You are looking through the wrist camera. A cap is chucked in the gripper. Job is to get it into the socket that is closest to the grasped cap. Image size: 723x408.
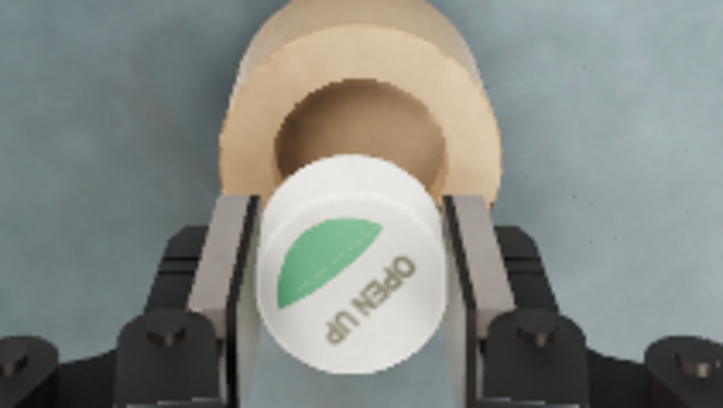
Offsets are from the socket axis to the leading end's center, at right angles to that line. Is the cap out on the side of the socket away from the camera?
Yes

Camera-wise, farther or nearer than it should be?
Farther

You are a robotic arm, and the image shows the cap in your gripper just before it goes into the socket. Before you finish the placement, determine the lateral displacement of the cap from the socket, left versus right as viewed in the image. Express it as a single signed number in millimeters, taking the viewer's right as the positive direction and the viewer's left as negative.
-2 mm
